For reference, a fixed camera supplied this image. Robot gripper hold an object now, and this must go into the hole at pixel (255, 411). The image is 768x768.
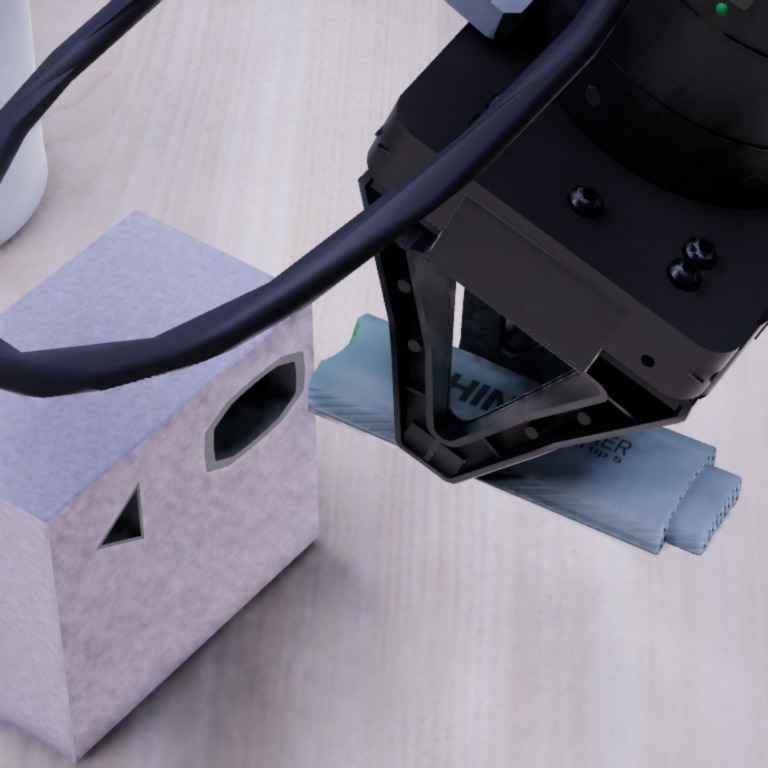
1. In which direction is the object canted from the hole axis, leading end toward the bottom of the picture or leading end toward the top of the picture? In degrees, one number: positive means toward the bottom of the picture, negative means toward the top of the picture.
4
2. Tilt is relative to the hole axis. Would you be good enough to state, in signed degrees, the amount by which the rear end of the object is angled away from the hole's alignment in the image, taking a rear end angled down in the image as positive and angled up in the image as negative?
-4°
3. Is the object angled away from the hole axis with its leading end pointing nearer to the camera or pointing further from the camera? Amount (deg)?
Nearer, 7°
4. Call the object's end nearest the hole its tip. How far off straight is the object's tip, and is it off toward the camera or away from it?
7°, toward the camera
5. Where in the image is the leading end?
[338, 362]
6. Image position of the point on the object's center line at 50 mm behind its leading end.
[570, 455]
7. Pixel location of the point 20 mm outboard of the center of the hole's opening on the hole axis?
[336, 452]
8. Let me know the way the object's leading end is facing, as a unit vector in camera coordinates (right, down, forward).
[-0.88, -0.35, 0.33]
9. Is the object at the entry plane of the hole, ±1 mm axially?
No
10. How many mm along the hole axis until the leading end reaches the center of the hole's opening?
12.4 mm
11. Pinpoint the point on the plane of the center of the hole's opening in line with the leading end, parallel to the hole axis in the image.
[288, 337]
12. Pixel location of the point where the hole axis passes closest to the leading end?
[305, 436]
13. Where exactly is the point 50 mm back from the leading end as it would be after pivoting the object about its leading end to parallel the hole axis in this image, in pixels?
[552, 468]
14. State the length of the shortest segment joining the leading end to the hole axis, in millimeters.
15.9 mm
